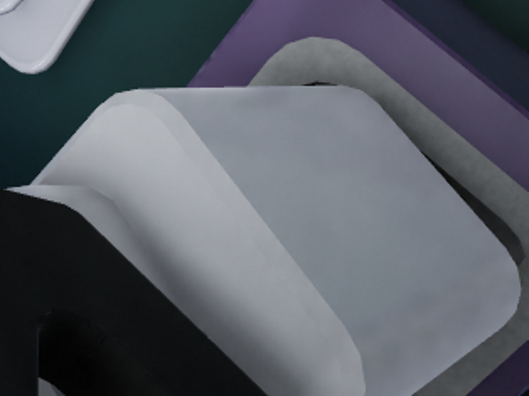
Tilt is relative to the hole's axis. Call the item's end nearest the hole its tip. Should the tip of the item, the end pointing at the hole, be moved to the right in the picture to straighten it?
No
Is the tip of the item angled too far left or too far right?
Too far right
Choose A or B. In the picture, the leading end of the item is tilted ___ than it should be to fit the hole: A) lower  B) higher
A
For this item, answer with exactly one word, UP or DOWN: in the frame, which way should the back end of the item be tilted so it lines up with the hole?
DOWN
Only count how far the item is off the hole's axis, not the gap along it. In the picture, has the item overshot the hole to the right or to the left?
It has overshot to the right.
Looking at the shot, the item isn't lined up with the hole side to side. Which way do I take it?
Left
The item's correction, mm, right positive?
-1.8 mm
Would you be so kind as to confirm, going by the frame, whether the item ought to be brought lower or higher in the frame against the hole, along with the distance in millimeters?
Lower, 1.5 mm
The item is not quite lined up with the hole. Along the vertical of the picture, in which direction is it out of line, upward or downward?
Upward
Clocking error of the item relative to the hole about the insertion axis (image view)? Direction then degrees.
CW 4.9 deg
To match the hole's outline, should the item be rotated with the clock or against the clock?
against
